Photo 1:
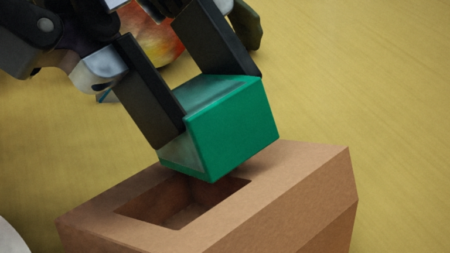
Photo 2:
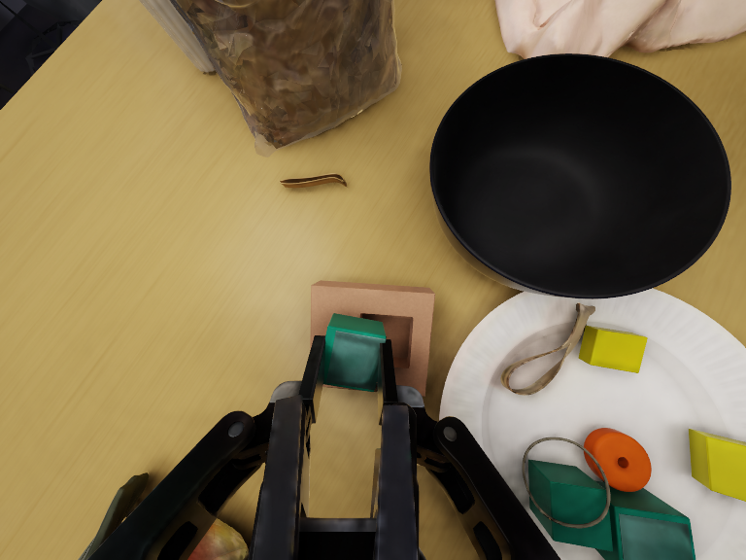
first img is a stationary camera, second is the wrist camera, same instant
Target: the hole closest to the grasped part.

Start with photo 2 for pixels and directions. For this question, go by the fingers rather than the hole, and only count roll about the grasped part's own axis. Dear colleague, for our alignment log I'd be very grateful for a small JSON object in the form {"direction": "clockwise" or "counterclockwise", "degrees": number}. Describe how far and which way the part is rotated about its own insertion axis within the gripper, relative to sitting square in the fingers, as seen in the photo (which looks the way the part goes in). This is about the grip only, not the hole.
{"direction": "clockwise", "degrees": 8}
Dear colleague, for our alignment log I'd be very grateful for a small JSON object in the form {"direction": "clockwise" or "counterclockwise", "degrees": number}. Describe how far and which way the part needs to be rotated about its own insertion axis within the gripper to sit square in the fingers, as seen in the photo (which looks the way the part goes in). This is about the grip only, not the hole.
{"direction": "counterclockwise", "degrees": 8}
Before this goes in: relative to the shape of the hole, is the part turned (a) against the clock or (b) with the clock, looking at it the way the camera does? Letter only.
b
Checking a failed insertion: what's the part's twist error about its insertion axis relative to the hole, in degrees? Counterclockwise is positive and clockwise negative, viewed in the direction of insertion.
-9°
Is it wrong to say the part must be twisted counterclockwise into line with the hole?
No
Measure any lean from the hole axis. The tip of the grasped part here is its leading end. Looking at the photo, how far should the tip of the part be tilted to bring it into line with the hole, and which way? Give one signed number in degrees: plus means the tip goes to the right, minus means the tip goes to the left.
6°
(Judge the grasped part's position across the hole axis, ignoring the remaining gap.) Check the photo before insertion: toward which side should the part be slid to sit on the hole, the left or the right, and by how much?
The right, 21 mm
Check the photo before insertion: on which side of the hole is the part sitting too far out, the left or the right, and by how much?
The left, 21 mm
